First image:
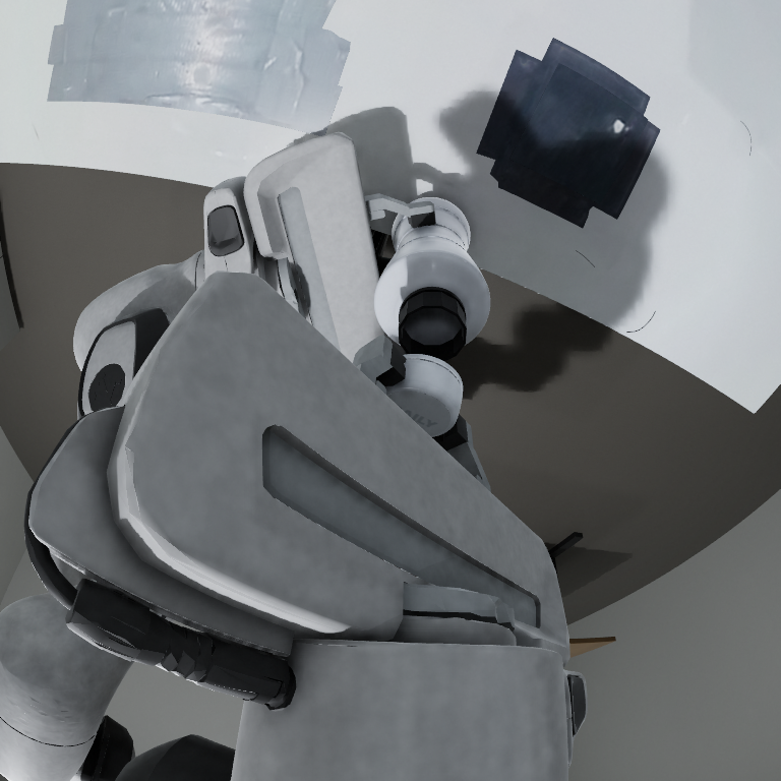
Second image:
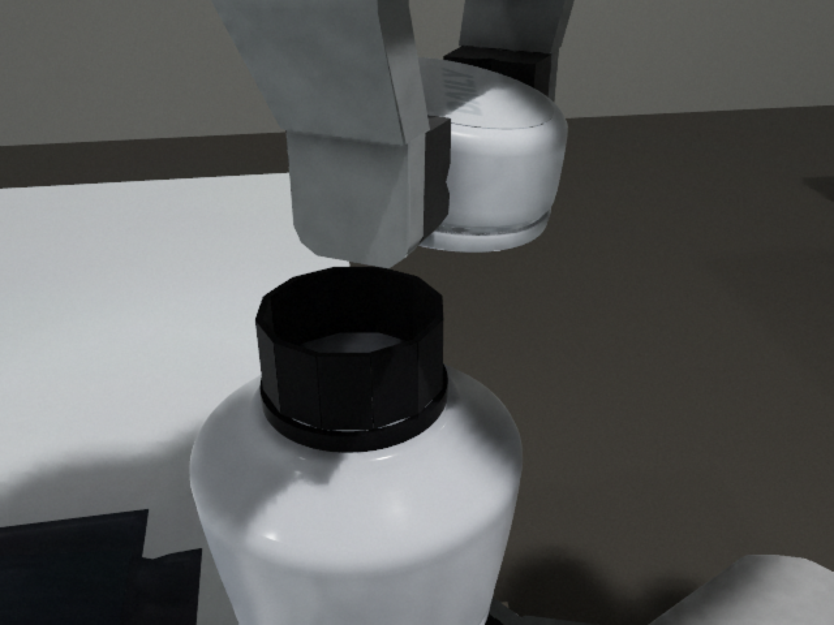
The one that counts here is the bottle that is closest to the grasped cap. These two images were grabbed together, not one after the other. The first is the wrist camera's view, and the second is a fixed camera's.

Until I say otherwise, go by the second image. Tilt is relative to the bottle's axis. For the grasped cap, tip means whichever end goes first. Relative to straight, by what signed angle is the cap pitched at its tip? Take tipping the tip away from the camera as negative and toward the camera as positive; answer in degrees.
-3.3°
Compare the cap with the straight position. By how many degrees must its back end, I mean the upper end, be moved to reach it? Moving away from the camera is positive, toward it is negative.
+3.3°
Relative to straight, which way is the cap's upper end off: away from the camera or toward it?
Its upper end is off toward the camera.
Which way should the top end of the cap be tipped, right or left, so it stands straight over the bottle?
It should be tipped left.
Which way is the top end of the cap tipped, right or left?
It's tipped right.
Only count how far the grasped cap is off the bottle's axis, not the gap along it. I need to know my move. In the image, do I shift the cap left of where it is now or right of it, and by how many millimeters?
Left of it, 15.0 mm
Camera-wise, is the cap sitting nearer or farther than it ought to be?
farther
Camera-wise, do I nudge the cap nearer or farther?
nearer
